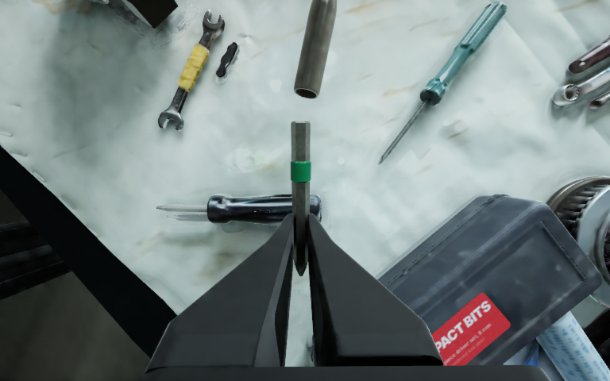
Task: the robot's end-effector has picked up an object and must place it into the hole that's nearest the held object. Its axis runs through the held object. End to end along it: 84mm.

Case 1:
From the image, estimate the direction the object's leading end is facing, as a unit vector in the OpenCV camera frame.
[0.00, -0.97, -0.25]
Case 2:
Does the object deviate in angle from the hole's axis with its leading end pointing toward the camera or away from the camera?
toward
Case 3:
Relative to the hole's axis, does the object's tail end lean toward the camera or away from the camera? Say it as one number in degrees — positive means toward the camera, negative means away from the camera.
-10
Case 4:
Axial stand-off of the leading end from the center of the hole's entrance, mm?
13.1 mm
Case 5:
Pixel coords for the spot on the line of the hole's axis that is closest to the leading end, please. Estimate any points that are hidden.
[300, 121]
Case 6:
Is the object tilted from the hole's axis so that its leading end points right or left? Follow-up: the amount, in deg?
left, 12°
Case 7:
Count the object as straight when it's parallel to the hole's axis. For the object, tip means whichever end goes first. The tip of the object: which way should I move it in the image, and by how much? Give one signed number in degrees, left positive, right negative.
-12°
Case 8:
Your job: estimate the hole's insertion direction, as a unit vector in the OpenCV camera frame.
[0.21, -0.98, -0.07]
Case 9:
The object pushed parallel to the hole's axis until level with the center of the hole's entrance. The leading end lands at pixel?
[306, 93]
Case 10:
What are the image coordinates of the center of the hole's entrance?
[306, 93]
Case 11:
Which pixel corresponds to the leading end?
[300, 121]
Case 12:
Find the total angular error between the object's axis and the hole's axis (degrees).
16°
